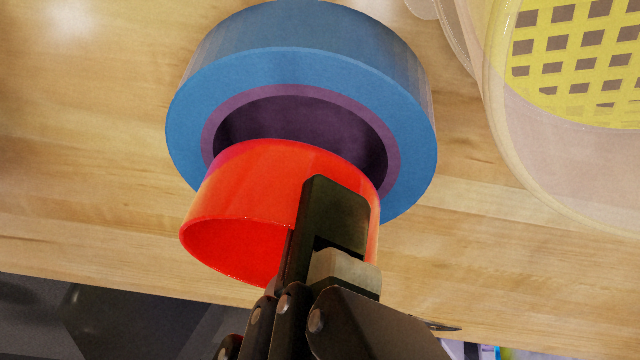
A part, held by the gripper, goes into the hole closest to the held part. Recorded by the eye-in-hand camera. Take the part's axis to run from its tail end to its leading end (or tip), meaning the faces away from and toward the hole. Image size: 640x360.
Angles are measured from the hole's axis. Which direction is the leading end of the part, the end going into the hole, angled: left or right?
right

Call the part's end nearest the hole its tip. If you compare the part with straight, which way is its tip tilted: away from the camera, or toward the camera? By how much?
Toward the camera, 9.9 degrees

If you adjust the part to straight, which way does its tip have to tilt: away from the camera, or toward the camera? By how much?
Away from the camera, 9.9 degrees

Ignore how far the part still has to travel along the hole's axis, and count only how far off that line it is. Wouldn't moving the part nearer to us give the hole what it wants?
Yes

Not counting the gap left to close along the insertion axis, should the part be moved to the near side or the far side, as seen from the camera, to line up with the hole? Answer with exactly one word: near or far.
near

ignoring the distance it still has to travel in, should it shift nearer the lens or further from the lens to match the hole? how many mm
nearer the lens, 3.0 mm
